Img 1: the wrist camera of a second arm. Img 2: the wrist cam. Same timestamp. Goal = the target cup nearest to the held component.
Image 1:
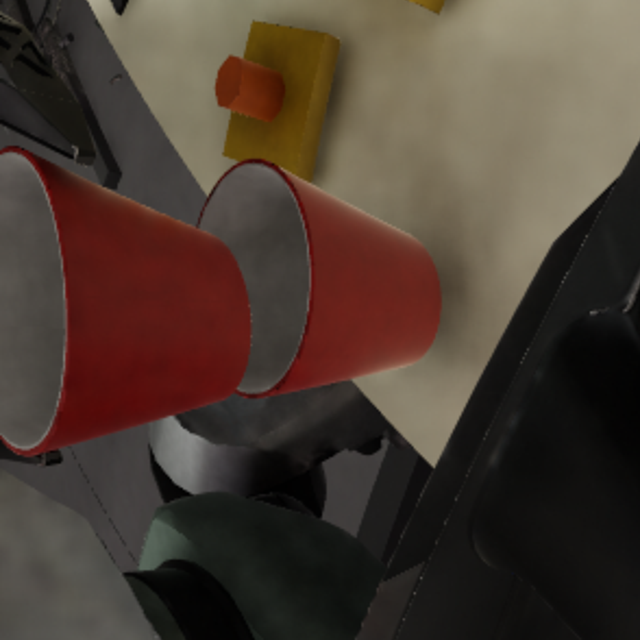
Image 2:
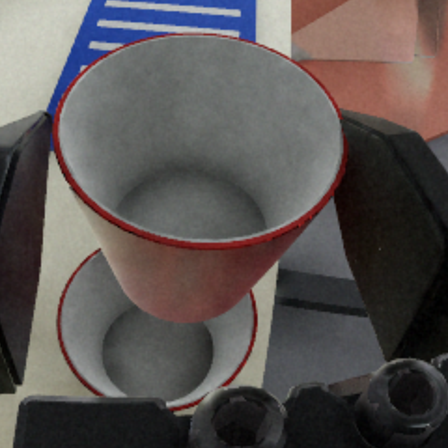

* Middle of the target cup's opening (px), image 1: [246, 277]
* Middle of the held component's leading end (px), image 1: [205, 316]
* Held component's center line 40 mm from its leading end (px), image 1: [50, 304]
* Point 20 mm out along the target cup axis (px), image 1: [175, 264]
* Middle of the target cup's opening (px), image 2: [157, 316]
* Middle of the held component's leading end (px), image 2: [185, 259]
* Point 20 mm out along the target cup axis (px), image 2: [156, 289]
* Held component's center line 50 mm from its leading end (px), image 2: [202, 119]
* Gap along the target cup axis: 0.0157 m
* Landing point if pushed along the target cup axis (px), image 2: [183, 283]
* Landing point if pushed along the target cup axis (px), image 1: [260, 324]
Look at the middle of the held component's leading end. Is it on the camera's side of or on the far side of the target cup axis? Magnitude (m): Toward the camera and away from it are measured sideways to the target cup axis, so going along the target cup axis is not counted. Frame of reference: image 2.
Far side, 0.0099 m
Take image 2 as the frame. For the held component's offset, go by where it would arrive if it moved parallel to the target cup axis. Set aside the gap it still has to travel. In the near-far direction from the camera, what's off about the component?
It's too far from the camera.
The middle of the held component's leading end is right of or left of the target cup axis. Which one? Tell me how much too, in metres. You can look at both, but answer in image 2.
Right, 0.0067 m
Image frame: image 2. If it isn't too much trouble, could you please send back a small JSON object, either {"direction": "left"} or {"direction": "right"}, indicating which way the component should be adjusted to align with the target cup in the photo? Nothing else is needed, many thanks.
{"direction": "left"}
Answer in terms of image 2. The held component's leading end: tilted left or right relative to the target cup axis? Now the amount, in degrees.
Left, 1.8°
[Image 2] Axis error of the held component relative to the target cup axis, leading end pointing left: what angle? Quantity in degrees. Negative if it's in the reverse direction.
1.8
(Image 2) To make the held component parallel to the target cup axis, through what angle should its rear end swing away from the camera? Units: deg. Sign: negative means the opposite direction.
-4.8
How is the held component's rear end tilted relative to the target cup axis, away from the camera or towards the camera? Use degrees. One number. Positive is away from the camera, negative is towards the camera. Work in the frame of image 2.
4.8
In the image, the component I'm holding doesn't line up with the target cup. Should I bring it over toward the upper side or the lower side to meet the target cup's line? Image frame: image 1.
upper
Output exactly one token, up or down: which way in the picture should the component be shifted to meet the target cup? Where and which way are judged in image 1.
up
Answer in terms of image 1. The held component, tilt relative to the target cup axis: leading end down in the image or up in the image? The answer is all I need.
Up
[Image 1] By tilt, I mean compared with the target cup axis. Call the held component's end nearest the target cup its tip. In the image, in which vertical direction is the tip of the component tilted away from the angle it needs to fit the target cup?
Up
